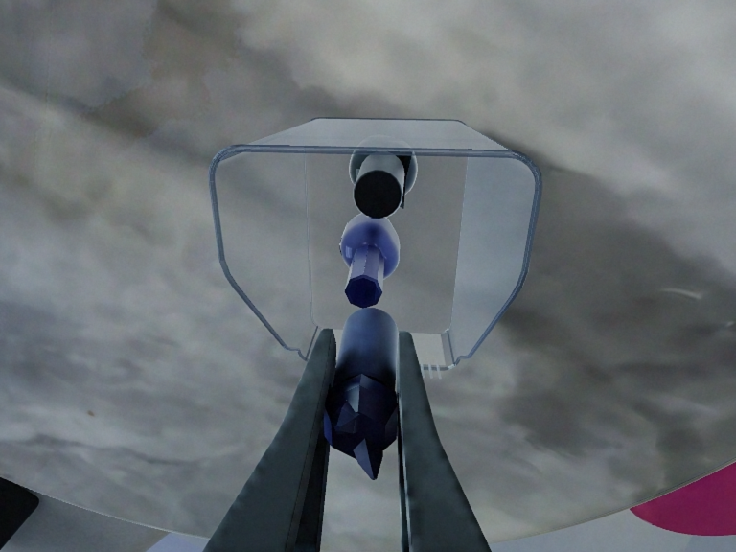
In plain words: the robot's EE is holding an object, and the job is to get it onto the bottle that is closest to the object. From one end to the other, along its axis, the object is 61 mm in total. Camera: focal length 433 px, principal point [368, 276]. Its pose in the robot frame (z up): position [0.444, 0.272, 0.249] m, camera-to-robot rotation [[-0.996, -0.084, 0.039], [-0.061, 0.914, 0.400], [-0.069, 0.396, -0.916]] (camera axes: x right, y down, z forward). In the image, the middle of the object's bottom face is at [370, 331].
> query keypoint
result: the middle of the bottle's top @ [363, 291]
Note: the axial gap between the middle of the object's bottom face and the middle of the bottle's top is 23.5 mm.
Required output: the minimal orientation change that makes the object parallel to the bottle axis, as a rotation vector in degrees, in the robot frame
[-1, 0, 0]

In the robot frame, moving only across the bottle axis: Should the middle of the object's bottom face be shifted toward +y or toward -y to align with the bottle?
-y

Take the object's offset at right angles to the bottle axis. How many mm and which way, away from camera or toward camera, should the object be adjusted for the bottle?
5 mm toward the camera.

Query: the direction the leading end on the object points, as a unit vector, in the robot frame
[0.00, 0.03, -1.00]

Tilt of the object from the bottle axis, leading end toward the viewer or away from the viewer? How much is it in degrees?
1° away

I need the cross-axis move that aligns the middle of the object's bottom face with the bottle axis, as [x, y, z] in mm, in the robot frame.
[4.8, -4.9, 0.0]

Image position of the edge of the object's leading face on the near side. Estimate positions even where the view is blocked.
[374, 307]

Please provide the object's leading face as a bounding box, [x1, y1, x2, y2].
[343, 307, 397, 355]

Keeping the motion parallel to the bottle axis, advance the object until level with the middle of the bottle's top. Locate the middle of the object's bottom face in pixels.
[374, 303]

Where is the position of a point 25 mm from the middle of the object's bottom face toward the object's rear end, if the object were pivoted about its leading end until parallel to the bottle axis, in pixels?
[365, 371]
